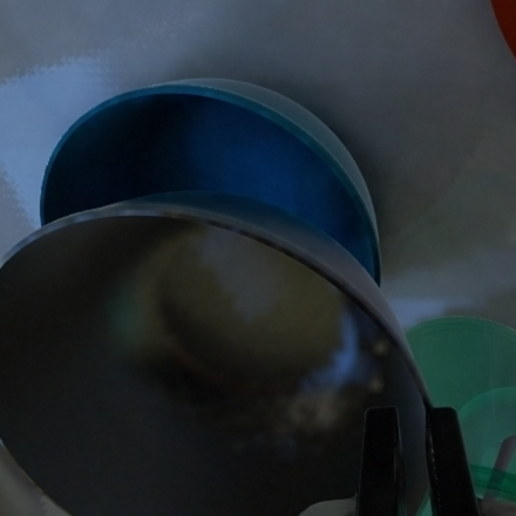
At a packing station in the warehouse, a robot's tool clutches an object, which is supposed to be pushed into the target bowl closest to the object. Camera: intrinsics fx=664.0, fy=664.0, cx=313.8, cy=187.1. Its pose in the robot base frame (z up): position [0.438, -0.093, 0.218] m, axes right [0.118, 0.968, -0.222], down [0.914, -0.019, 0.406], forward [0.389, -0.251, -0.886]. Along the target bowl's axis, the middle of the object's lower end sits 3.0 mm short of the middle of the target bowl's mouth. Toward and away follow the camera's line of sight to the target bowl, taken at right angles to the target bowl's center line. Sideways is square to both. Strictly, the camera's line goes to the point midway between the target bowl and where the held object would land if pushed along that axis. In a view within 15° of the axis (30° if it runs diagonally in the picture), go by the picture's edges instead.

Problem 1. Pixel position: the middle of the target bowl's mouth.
(202, 257)
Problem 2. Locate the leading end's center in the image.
(246, 308)
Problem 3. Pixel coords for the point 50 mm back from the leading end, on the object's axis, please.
(187, 423)
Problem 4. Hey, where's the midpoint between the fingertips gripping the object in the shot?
(414, 444)
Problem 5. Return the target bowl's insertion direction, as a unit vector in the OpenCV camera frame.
[0.22, -0.41, 0.89]
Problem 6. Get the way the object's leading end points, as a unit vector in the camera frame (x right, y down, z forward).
[0.20, -0.40, 0.90]
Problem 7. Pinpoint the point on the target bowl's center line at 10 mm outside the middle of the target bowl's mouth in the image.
(189, 274)
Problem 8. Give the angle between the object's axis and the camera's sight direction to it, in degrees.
38.2 deg
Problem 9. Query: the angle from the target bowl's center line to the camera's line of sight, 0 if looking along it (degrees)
37.8 deg
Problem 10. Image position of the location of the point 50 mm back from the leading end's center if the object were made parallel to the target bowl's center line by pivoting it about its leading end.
(183, 424)
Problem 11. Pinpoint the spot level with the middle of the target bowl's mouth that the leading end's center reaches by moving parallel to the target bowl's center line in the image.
(249, 303)
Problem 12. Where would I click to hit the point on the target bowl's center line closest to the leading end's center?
(198, 262)
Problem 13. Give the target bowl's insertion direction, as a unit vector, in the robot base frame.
[0.00, 0.00, -1.00]
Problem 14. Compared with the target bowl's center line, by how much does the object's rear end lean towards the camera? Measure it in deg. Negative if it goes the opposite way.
1.2
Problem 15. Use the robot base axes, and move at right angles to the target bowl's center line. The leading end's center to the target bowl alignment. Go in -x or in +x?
-x
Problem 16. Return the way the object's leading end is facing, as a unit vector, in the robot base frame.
[0.01, -0.02, -1.00]
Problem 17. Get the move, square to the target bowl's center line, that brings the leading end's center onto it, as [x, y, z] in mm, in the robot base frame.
[-16.4, -13.0, 0.0]
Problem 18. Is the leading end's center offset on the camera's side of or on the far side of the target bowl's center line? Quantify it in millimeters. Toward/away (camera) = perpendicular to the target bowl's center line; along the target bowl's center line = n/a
far side, 5 mm
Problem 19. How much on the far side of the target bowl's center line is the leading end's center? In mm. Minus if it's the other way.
5
